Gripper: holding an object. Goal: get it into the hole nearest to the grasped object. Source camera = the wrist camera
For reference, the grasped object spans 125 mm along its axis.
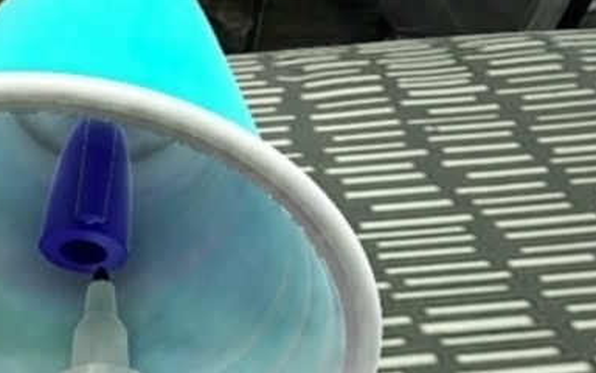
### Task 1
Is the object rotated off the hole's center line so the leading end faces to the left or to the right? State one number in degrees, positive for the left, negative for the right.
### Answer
3

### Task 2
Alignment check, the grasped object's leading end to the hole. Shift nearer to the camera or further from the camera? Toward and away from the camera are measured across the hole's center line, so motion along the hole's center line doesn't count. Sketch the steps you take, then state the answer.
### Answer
Leading end at (101, 266), hole at (83, 251)
Gap along the axis ≈ 7.4 mm
Pushed straight in, it lands at (103, 244)
Its miss has a component of 10.0 px nearer to the camera
Scale that way ≈ 2.76 px/mm
Offset = 10.0 / 2.76 = 3.6 mm
=> further

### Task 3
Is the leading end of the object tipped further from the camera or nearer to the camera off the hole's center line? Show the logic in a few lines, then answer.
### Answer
If it were straight, the object would be seen about 49° from end-on
It's seen about 39° from end-on
Its tail end leans 49 - 39 = 10° nearer to the camera, so its leading end points further from the camera
=> further
